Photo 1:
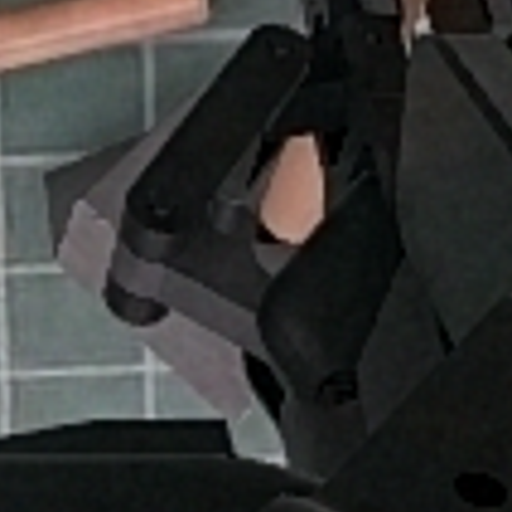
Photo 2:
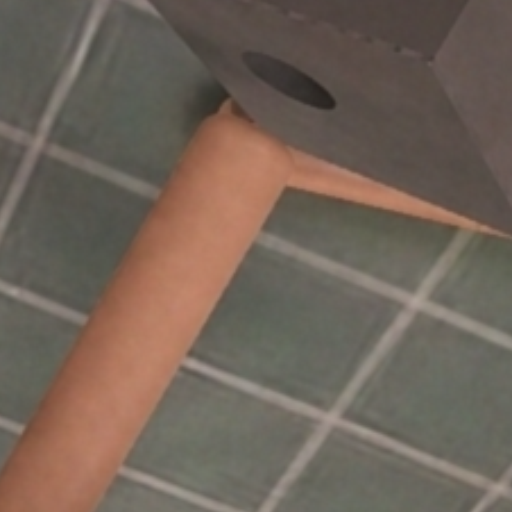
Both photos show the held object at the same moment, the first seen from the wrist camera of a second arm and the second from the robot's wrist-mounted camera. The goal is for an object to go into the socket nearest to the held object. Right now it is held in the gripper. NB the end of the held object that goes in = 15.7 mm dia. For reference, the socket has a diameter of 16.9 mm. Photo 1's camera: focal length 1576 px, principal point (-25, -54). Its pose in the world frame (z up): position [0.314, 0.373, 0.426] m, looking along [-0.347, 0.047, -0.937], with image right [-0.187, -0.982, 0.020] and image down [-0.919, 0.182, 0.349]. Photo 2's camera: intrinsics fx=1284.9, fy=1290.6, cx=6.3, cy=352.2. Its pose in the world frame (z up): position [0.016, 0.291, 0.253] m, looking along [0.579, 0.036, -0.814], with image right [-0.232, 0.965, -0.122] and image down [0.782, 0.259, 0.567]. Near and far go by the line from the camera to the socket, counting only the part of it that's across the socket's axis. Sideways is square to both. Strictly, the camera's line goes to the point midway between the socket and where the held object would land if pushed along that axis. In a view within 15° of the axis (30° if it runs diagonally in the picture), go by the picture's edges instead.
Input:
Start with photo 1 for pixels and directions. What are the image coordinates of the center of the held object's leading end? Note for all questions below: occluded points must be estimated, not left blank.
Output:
(288, 220)
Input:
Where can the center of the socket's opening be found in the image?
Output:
(267, 215)
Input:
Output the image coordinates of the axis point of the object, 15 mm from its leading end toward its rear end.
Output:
(302, 188)
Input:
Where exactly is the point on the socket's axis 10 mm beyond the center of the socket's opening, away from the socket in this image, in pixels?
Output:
(277, 197)
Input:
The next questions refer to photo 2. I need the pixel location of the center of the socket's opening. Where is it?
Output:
(288, 80)
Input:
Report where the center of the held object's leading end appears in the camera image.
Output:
(256, 130)
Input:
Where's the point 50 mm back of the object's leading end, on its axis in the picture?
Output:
(91, 415)
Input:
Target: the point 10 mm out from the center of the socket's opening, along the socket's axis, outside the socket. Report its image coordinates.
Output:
(255, 136)
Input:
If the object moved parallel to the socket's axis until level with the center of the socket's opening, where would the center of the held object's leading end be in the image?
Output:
(293, 69)
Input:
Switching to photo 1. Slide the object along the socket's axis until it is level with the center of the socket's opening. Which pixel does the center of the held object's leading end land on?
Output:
(277, 239)
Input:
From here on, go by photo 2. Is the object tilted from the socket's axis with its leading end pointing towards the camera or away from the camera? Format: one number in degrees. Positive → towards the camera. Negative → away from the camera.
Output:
+5
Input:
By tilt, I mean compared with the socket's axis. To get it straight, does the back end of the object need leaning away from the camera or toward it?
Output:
Toward the camera
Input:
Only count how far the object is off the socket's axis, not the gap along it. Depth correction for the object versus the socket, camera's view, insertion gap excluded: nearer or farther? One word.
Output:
farther
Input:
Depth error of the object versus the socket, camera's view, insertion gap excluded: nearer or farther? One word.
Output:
nearer
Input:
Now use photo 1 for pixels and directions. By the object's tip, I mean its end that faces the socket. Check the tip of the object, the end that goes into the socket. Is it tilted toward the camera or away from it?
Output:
Toward the camera
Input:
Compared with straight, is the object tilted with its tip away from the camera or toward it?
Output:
It's tilted with its tip toward the camera.
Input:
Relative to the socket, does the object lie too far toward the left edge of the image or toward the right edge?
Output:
It lies too far toward the right edge.
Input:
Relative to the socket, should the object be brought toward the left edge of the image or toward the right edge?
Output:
It should be brought toward the left edge.
